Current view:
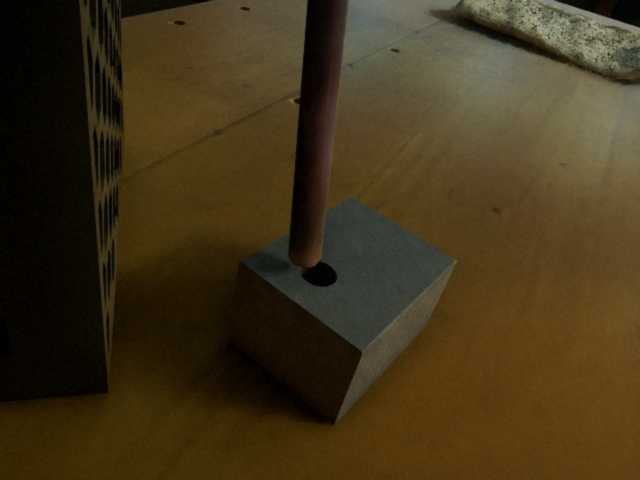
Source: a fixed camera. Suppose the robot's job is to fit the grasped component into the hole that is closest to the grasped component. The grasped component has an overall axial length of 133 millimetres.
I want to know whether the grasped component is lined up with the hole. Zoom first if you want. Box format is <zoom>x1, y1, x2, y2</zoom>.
<zoom>200, 180, 380, 360</zoom>
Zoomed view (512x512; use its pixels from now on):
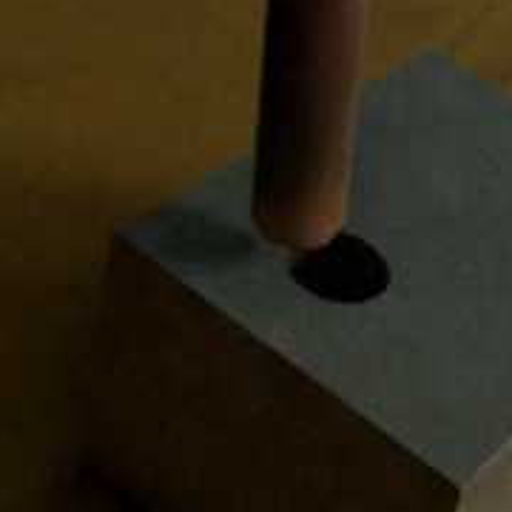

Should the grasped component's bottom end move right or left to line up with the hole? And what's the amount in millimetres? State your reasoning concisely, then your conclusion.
Bottom at [295, 233], hole at [336, 265]
Gap along the axis ≈ 3.8 mm
Pushed straight in, it lands at [287, 261]
Its miss has a component of 48.0 px left
Scale that way ≈ 10.09 px/mm
Offset = 48.0 / 10.09 = 4.8 mm
=> 4.8 mm right

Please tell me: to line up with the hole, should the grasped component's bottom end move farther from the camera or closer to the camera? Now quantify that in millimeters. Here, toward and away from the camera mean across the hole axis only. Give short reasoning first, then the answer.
Bottom at [295, 233], hole at [336, 265]
Gap along the axis ≈ 3.8 mm
Pushed straight in, it lands at [287, 261]
Its miss has a component of 9.0 px closer to the camera
Scale that way ≈ 6.66 px/mm
Offset = 9.0 / 6.66 = 1.4 mm
=> 1.4 mm farther

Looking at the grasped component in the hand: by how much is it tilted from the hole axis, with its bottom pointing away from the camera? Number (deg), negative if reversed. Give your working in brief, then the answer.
If it were straight, the grasped component would be seen about 50° from end-on
It's seen about 61° from end-on
Its upper end leans 61 - 50 = 11° farther from the camera, so its bottom points closer to the camera
=> -11

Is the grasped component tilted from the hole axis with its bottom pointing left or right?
Right
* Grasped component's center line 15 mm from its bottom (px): [307, 91]
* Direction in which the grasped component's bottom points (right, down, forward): [-0.09, 0.89, 0.44]
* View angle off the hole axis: 49°
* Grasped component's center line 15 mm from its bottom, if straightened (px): [325, 110]
